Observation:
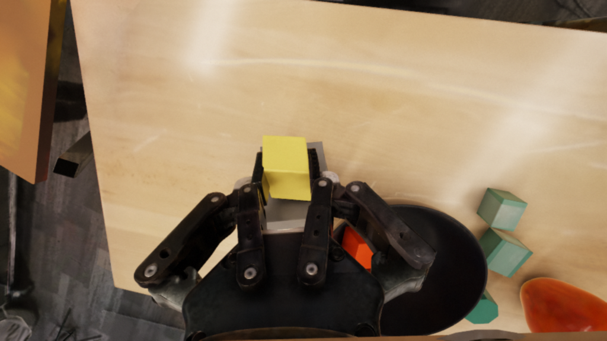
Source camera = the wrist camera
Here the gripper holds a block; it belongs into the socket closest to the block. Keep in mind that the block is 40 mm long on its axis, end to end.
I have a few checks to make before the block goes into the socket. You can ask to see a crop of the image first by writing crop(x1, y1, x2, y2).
crop(230, 130, 330, 230)
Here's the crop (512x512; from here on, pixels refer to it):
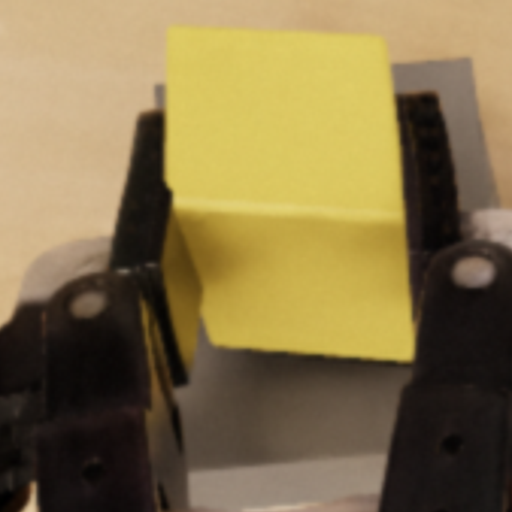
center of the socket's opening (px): (307, 257)
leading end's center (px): (306, 267)
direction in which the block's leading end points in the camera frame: [0.05, 0.57, 0.82]
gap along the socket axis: 4.2 mm
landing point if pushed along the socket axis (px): (308, 276)
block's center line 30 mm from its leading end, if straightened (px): (294, 190)
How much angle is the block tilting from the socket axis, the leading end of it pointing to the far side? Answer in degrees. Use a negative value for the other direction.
-10.9
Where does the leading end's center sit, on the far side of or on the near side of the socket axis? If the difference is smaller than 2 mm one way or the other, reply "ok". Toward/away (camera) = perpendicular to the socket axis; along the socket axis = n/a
near side
